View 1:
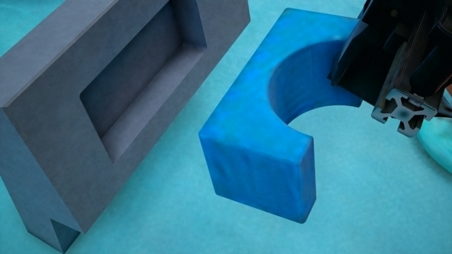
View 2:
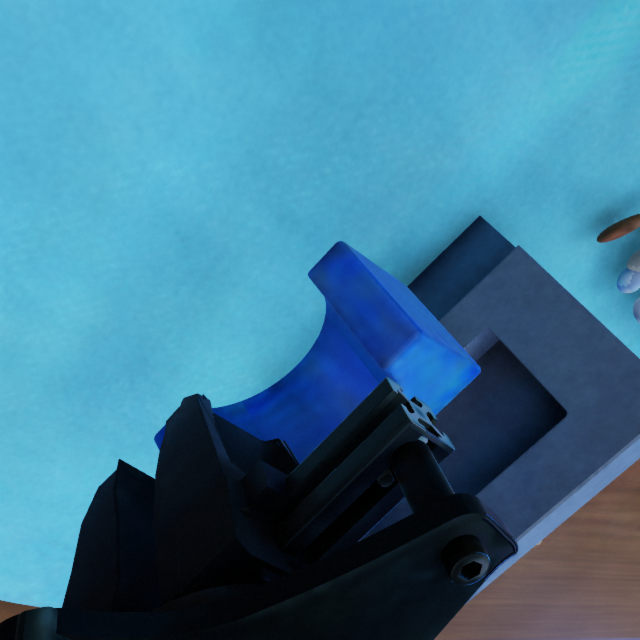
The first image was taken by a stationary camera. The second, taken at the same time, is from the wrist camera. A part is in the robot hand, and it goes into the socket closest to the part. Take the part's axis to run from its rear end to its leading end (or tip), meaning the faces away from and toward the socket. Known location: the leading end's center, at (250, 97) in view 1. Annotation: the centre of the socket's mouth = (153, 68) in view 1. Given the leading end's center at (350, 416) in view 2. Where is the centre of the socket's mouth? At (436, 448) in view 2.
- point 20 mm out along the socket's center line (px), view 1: (204, 81)
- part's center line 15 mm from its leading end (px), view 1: (294, 109)
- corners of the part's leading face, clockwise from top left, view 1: (285, 5), (291, 71), (213, 195), (195, 133)
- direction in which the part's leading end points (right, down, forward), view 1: [-0.87, -0.26, 0.42]
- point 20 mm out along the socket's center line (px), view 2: (403, 436)
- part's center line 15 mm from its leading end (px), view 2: (314, 403)
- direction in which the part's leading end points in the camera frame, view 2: [0.53, 0.30, 0.79]
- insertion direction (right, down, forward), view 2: [0.52, 0.29, 0.80]
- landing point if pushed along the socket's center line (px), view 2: (412, 440)
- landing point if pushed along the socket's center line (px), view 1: (163, 75)
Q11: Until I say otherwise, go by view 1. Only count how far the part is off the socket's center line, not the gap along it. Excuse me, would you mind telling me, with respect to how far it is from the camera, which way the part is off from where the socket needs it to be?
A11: Too far from the camera
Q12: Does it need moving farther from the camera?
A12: No.
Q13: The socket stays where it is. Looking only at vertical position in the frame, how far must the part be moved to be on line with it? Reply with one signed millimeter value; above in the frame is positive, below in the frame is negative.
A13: +1 mm
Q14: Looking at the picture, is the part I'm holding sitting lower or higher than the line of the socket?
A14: lower
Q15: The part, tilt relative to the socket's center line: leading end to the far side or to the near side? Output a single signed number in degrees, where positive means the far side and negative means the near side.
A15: -1
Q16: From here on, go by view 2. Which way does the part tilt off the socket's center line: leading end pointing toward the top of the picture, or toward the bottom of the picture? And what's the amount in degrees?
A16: 0°
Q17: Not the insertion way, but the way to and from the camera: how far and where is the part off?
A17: 7 mm too far from the camera
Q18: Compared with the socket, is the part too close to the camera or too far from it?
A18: Too far
